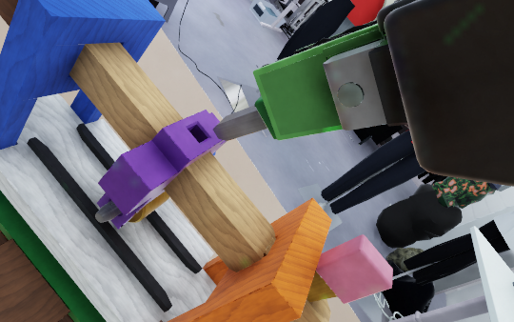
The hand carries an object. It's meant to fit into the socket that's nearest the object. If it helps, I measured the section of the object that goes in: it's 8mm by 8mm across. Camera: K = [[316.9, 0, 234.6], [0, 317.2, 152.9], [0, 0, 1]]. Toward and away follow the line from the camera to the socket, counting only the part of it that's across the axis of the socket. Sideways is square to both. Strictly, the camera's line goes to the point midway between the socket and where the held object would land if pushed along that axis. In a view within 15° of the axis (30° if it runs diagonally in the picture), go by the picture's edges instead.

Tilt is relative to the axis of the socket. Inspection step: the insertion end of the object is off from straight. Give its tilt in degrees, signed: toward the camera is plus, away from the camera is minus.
-14°

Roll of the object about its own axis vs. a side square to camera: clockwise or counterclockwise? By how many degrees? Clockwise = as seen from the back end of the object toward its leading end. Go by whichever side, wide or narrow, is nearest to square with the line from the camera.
counterclockwise, 19°

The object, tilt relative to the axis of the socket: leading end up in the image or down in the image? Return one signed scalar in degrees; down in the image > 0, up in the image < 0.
-17

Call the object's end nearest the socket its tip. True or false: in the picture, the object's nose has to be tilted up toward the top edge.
False

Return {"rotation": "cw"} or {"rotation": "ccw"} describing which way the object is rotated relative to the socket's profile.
{"rotation": "ccw"}

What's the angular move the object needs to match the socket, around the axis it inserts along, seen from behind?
11 degrees clockwise

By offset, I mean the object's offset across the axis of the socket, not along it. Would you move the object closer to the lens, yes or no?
No

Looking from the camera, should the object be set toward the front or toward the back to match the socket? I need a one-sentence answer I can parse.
It should be set toward the back.

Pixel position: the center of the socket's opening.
(198, 132)

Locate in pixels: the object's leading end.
(218, 131)

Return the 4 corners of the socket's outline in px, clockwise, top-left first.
(186, 127), (197, 122), (210, 137), (200, 143)

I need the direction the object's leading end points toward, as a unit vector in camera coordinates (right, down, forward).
[-0.73, 0.19, 0.66]

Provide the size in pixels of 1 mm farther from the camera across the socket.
1.2

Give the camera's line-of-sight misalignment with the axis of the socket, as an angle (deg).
55°

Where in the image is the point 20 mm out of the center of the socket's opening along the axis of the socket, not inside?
(226, 104)

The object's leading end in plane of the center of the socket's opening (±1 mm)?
no

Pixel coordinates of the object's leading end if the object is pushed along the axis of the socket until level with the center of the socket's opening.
(202, 146)
